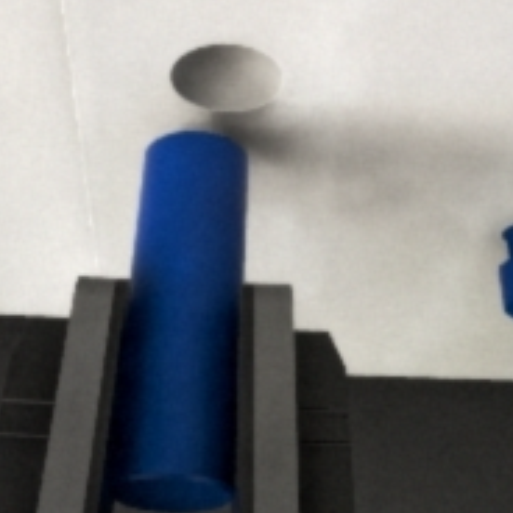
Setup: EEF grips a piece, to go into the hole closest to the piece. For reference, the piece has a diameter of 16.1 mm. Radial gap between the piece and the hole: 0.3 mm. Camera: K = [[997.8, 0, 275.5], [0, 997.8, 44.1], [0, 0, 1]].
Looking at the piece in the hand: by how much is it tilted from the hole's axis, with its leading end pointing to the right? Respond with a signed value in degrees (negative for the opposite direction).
1
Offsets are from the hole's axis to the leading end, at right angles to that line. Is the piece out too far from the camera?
Yes
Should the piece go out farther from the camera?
No
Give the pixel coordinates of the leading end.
[196, 157]
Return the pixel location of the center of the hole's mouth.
[227, 79]
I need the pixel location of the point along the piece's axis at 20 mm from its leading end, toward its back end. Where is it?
[187, 277]
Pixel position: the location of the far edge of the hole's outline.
[224, 111]
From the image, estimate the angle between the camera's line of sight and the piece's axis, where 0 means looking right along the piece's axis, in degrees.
58
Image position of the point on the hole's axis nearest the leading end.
[225, 121]
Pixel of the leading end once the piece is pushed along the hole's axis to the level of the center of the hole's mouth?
[199, 117]
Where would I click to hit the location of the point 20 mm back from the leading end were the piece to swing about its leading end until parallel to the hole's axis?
[189, 277]
